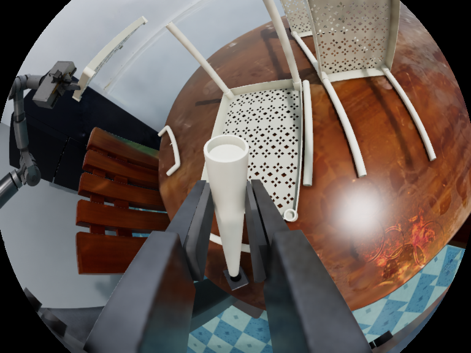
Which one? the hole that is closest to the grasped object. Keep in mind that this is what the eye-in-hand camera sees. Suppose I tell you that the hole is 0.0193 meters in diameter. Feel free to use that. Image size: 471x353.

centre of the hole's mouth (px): [235, 276]
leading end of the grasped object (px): [233, 272]
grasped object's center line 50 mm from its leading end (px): [233, 266]
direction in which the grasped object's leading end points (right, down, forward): [0.00, 0.67, 0.74]

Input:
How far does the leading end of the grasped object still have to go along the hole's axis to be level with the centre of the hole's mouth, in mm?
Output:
Unclear when looking along the axis: probably 0 to 28 mm. A side view would help.
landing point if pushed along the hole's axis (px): [233, 272]

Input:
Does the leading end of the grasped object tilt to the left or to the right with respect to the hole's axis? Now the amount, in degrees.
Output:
left, 1°

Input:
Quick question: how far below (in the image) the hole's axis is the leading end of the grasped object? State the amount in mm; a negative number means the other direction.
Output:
-6.4

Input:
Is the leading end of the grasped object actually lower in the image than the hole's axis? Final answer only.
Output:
no

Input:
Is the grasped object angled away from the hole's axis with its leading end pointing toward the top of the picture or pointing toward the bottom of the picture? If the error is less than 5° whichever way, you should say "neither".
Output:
neither
